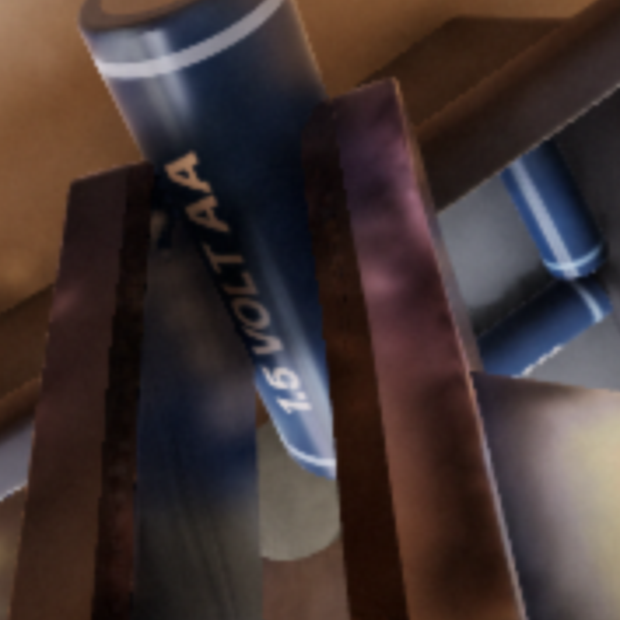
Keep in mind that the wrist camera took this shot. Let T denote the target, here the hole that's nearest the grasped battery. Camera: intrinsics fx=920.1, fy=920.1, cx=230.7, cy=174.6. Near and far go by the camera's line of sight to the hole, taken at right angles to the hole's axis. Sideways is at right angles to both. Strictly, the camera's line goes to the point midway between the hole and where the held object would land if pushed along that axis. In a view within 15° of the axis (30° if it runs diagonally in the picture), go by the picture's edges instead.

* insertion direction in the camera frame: [0.46, 0.68, 0.58]
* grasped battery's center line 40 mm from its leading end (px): [206, 70]
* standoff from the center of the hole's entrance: 3.4 mm
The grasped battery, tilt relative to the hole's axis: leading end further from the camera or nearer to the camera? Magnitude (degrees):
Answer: nearer, 2°
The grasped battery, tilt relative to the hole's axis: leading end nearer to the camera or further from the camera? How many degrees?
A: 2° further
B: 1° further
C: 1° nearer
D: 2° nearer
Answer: D
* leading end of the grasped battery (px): [358, 422]
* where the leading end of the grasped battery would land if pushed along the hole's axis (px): [371, 440]
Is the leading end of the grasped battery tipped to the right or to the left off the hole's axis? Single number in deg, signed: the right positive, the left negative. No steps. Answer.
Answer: -9
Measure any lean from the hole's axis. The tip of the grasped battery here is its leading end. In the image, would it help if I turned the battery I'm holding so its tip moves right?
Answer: Yes
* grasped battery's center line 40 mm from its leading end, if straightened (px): [141, 122]
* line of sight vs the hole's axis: 38°
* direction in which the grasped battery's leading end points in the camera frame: [0.34, 0.77, 0.53]
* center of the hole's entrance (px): [294, 479]
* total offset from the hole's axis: 8.5 mm
